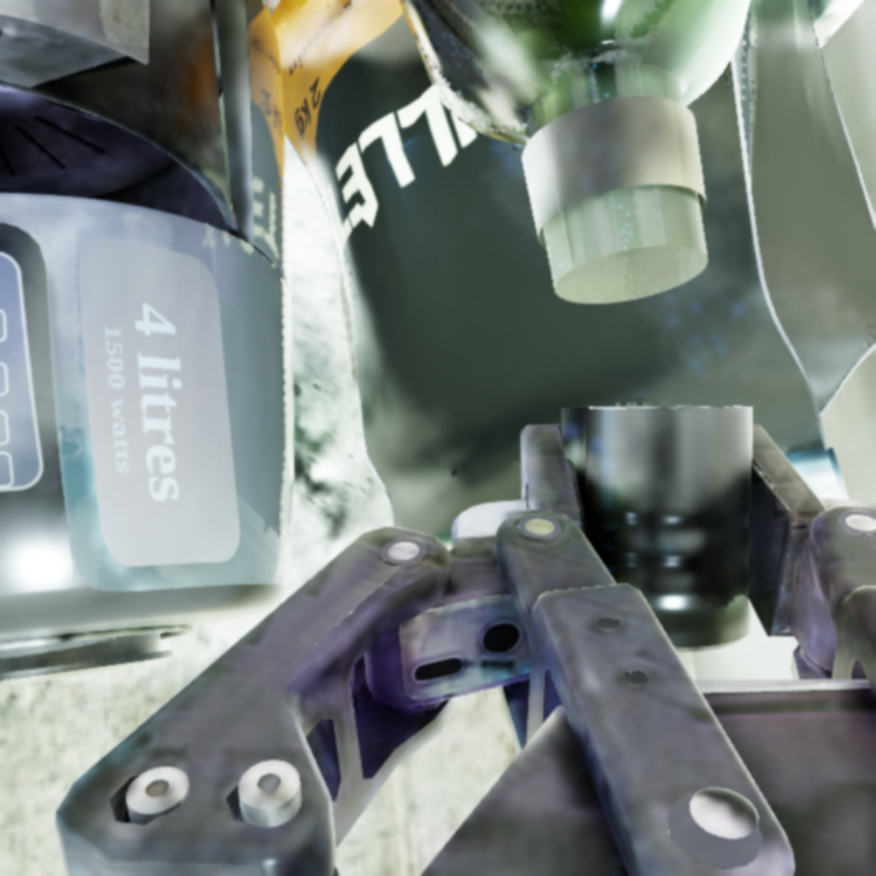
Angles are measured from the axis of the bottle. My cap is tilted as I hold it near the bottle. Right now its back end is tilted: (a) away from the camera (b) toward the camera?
a
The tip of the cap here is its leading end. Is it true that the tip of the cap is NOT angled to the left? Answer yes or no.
yes
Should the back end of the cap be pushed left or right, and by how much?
Right, 10°
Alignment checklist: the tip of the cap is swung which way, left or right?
right
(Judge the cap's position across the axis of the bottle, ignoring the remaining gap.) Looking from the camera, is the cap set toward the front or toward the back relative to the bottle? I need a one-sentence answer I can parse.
It is set toward the front.
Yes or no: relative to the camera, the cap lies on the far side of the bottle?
No
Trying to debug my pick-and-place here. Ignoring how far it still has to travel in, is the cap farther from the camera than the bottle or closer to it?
Closer
